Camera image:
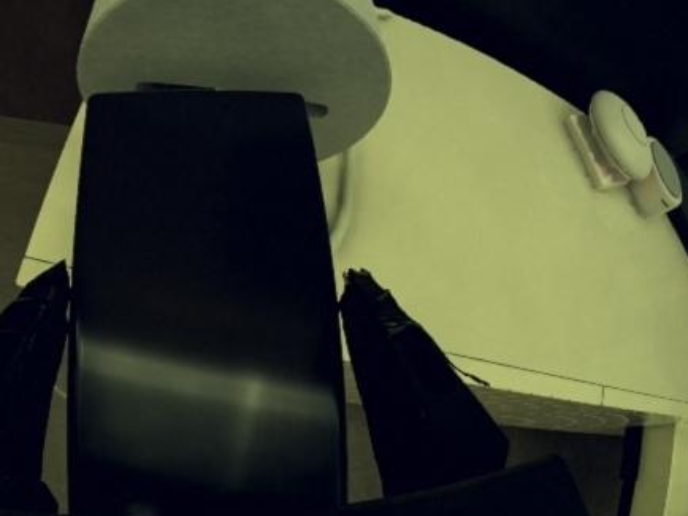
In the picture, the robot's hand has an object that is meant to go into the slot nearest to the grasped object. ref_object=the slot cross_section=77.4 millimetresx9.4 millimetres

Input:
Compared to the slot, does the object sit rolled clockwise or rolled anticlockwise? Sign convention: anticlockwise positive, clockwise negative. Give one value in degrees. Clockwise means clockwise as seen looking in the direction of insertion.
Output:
3
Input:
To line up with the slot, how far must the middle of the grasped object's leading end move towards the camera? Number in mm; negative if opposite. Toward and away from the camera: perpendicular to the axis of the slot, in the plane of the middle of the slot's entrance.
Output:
-16.0
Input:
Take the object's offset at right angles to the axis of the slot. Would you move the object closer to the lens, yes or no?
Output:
No
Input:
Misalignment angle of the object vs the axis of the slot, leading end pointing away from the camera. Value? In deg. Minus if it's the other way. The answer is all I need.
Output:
1
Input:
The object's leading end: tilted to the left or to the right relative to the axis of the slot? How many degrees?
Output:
left, 6°
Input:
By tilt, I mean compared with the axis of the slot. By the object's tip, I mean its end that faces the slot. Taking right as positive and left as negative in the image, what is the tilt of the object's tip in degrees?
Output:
-6°
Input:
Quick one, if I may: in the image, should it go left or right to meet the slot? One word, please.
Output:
right
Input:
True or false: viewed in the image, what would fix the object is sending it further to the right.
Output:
True
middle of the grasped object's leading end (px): (196, 92)
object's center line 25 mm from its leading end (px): (199, 151)
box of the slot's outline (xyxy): [134, 81, 331, 119]
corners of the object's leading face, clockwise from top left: (89, 90), (302, 89), (298, 101), (92, 101)
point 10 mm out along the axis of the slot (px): (233, 118)
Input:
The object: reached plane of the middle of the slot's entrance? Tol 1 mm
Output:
no
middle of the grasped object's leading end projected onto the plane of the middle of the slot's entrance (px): (198, 68)
